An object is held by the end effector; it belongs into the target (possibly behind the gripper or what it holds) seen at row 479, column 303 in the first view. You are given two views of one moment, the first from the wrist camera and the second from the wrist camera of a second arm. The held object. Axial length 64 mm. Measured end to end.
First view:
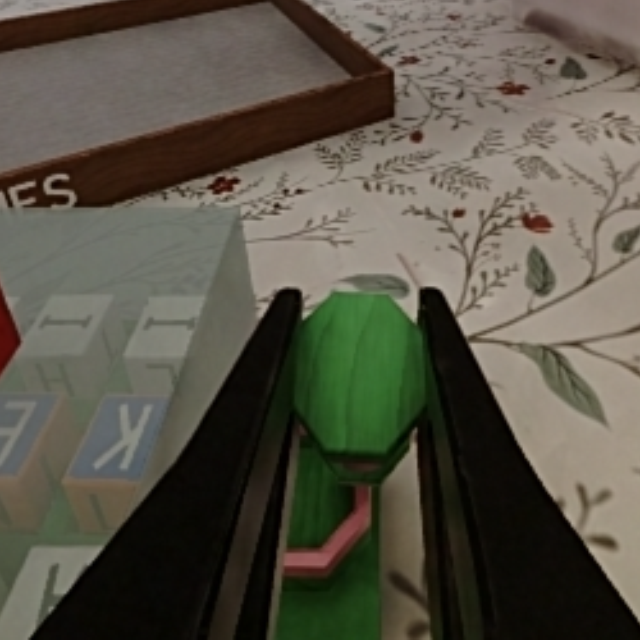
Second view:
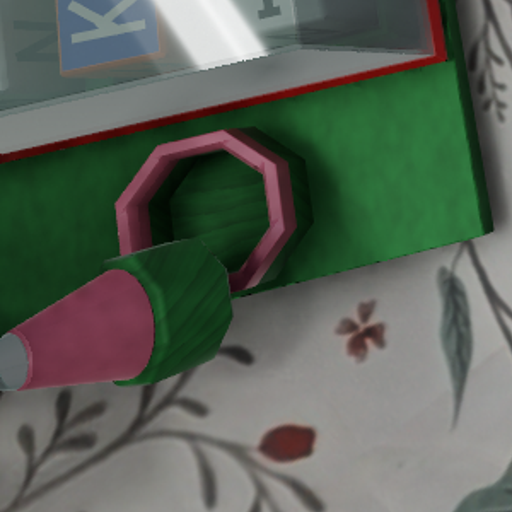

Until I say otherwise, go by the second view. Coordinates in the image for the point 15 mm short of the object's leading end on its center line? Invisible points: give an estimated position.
(101, 330)
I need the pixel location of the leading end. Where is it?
(195, 298)
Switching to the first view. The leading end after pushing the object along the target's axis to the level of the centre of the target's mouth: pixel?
(364, 455)
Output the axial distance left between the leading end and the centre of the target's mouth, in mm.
11
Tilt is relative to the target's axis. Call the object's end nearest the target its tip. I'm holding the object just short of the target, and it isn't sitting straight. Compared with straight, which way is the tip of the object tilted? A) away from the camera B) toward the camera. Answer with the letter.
A
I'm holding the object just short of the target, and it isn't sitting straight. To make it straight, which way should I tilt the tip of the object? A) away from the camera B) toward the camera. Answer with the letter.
B
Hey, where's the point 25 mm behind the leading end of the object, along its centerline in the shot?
(361, 408)
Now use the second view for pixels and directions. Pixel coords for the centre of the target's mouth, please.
(199, 216)
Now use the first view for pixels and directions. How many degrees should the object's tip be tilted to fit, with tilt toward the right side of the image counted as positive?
-2°
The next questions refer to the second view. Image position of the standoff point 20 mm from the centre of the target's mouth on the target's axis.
(120, 234)
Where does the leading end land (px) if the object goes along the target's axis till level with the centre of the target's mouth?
(236, 284)
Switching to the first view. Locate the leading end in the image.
(362, 425)
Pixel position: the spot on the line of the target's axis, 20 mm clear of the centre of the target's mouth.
(295, 426)
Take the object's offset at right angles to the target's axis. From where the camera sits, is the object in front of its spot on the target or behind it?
behind
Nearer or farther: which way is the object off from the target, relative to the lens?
Farther
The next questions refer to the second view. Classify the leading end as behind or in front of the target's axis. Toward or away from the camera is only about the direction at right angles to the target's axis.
in front
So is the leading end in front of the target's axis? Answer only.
yes
